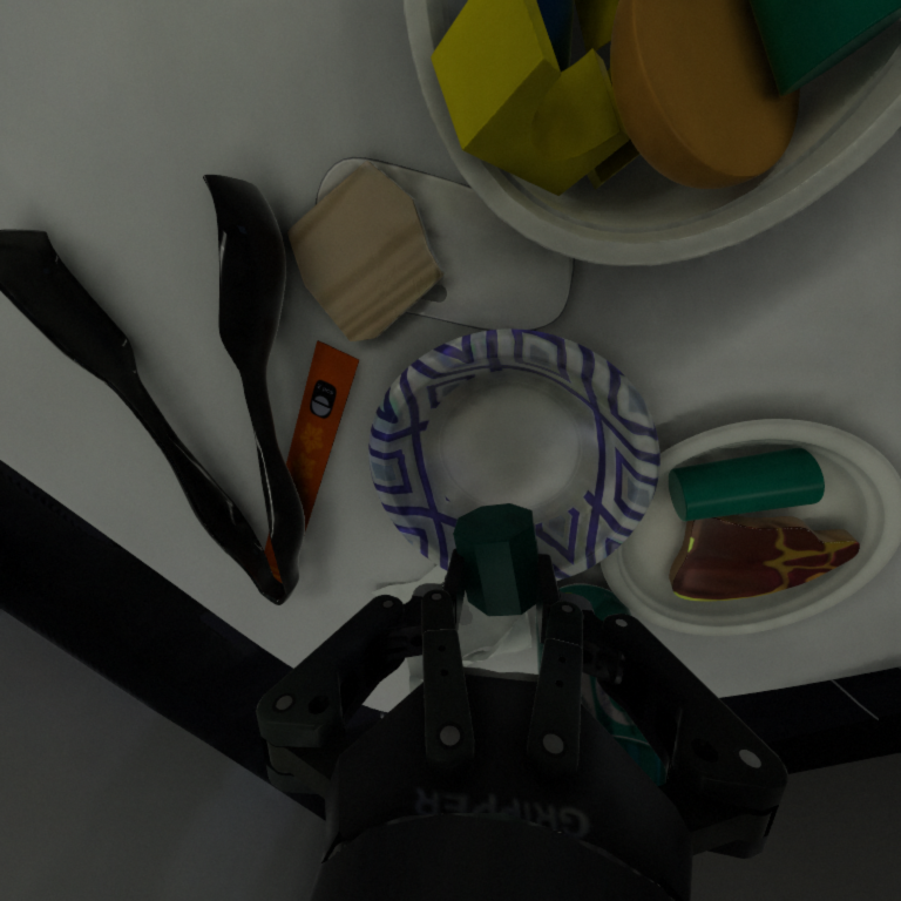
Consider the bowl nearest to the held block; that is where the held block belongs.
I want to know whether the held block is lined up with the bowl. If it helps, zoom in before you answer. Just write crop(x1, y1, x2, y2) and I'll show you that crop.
crop(370, 180, 900, 710)
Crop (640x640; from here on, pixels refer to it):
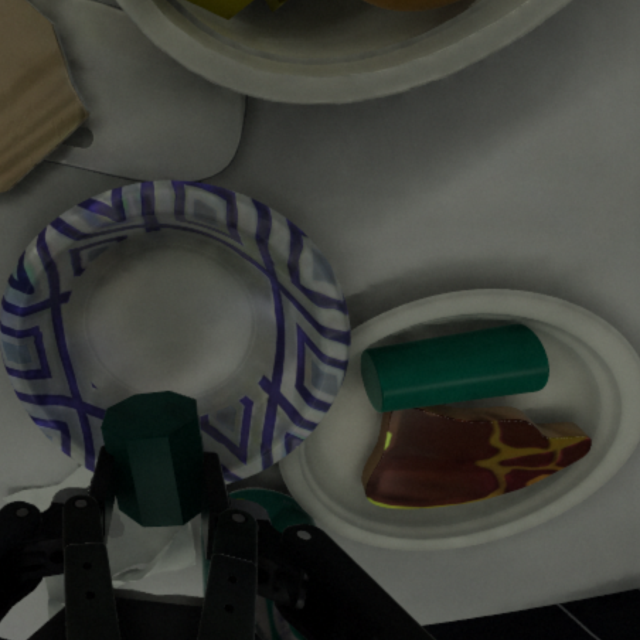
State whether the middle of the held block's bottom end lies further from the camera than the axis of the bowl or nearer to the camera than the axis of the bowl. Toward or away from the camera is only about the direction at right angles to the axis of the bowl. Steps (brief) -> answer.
Leading end at (159, 431), bowl at (162, 364)
Gap along the axis ≈ 5.6 mm
Pushed straight in, it lands at (159, 423)
Its miss has a component of 59.1 px further from the camera
Scale that way ≈ 1.85 px/mm
Offset = 59.1 / 1.85 = 31.9 mm
=> further
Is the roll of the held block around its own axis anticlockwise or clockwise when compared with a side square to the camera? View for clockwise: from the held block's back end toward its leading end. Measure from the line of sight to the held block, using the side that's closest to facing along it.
anticlockwise
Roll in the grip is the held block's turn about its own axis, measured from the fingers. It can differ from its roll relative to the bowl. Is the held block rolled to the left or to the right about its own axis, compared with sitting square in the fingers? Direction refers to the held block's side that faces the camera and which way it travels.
left
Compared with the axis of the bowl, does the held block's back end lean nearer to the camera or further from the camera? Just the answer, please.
nearer
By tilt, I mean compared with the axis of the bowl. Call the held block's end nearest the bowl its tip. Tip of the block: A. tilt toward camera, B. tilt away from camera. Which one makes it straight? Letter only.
A
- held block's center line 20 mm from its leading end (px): (157, 456)
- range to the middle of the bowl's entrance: 20.5 cm
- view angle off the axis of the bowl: 31 degrees
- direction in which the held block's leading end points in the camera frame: [0.16, -0.31, 0.94]
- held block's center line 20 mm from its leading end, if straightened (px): (157, 462)
